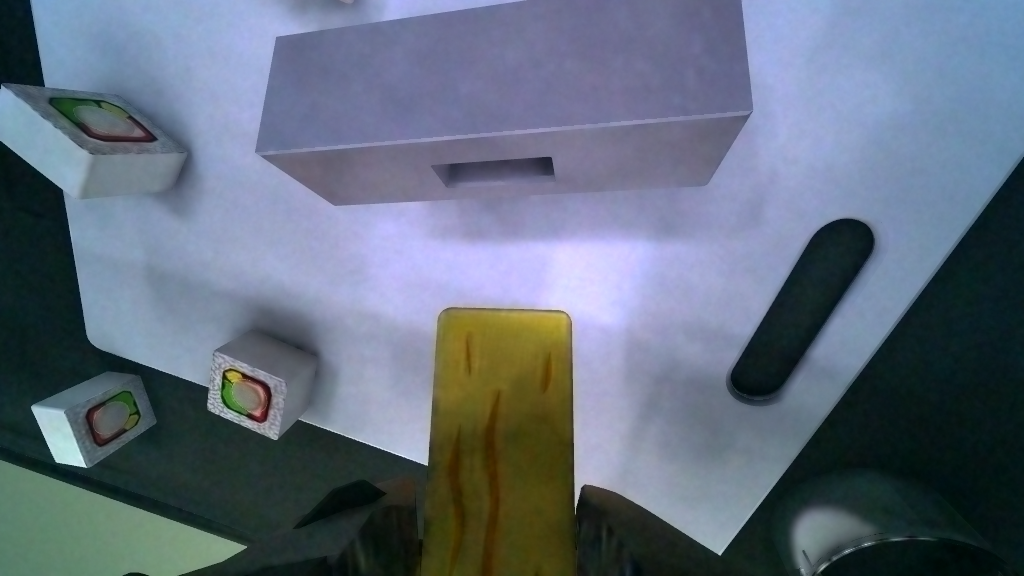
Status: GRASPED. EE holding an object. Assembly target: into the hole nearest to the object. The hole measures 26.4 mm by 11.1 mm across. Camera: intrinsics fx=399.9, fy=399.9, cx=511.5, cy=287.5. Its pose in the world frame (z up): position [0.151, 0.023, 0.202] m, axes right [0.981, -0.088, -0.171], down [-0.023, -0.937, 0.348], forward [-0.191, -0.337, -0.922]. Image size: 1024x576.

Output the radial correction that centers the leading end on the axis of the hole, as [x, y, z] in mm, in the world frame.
[-3.6, -0.5, -0.9]
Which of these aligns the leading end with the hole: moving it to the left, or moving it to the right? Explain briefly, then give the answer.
Leading end at (504, 312), hole at (494, 173)
Gap along the axis ≈ 31.6 mm
Pushed straight in, it lands at (509, 170)
Its miss has a component of 14.8 px to the right
Scale that way ≈ 4.52 px/mm
Offset = 14.8 / 4.52 = 3.3 mm
So: left
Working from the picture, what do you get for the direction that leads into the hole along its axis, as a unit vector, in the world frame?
[0.01, 0.84, -0.54]
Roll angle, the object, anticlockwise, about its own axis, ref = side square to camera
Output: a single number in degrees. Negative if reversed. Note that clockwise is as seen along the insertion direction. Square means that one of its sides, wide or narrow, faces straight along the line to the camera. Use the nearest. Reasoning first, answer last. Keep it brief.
Across its leading end, its midline runs from (442, 310) to (565, 314)
Square to the camera, that would run from (443, 311) to (566, 314)
So it's rolled about 2° clockwise
So: -2
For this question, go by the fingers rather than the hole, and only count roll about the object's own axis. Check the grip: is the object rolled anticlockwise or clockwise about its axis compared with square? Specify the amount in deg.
clockwise, 5°
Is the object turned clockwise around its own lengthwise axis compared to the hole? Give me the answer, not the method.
yes
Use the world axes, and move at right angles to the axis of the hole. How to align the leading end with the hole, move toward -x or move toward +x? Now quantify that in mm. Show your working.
Move to the right ≈ -3.3 mm, along [0.97, -0.14, -0.19]
Move further from the camera ≈ 1.9 mm, along [-0.23, -0.52, -0.82]
x: -3.3 × 0.97 + 1.9 × -0.23 = -3.6 mm
So: -x, 3.6 mm
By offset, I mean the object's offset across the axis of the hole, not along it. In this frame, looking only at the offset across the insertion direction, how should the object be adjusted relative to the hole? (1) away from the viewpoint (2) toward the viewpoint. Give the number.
1
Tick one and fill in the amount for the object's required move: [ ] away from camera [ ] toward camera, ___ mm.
Away from camera, 1.9 mm
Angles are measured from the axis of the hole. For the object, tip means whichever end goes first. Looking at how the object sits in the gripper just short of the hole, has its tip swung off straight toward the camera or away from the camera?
Its tip has swung 2° away from the camera.
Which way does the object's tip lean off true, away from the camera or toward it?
Away
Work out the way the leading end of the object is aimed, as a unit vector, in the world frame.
[-0.01, 0.82, -0.57]
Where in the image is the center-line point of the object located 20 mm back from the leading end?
(502, 416)
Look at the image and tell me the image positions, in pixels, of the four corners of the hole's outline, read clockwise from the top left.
(429, 165), (551, 156), (556, 181), (447, 188)
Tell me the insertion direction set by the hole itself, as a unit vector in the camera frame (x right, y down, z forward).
[0.03, -0.98, 0.21]
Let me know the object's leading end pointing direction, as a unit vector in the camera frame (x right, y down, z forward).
[0.02, -0.97, 0.25]
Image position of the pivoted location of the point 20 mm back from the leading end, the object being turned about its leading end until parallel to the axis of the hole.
(501, 415)
